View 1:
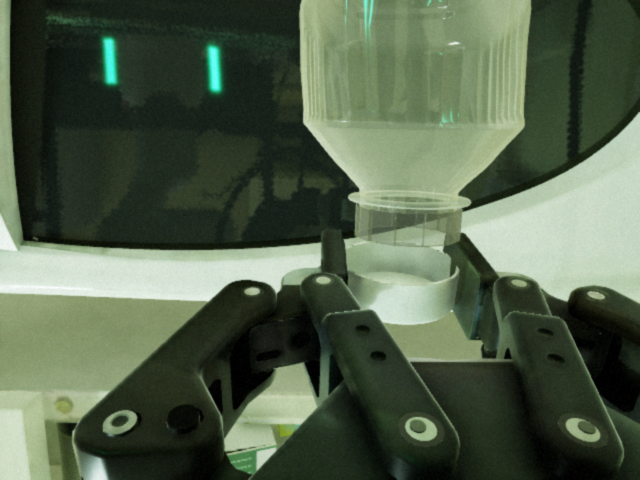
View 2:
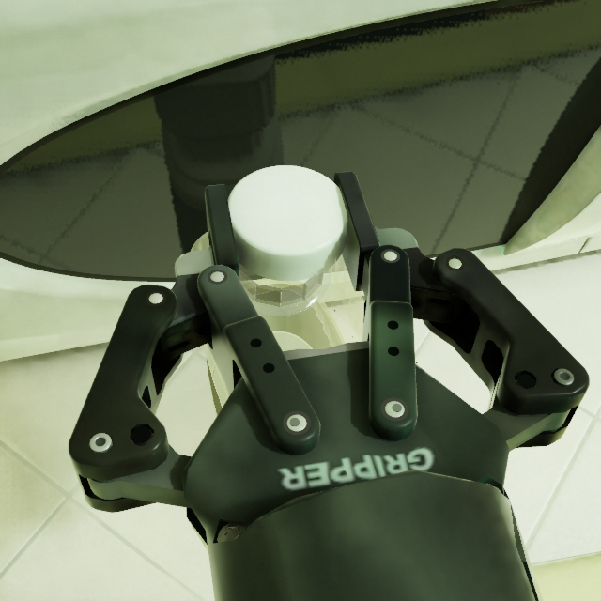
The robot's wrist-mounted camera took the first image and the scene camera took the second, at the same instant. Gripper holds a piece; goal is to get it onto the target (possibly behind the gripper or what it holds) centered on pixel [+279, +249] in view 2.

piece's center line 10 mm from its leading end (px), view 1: (395, 287)
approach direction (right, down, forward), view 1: [0.02, -0.98, -0.21]
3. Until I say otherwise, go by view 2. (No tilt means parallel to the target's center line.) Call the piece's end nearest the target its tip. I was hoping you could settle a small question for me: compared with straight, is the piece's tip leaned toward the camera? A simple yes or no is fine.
Yes
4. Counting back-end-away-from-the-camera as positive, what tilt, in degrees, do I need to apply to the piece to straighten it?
-7 degrees
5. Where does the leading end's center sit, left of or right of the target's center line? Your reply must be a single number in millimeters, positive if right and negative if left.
2.1
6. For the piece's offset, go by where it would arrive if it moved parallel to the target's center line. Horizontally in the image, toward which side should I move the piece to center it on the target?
The left.
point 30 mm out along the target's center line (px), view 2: (282, 197)
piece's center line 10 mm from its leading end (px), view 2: (287, 214)
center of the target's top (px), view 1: (405, 235)
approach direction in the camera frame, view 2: [-0.06, 0.49, 0.87]
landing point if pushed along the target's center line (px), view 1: (399, 235)
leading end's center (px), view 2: (286, 234)
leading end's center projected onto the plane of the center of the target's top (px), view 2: (285, 248)
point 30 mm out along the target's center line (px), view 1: (400, 319)
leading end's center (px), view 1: (398, 260)
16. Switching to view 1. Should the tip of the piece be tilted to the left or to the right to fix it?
The tip should be tilted to the left.
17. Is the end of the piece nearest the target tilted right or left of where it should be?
right
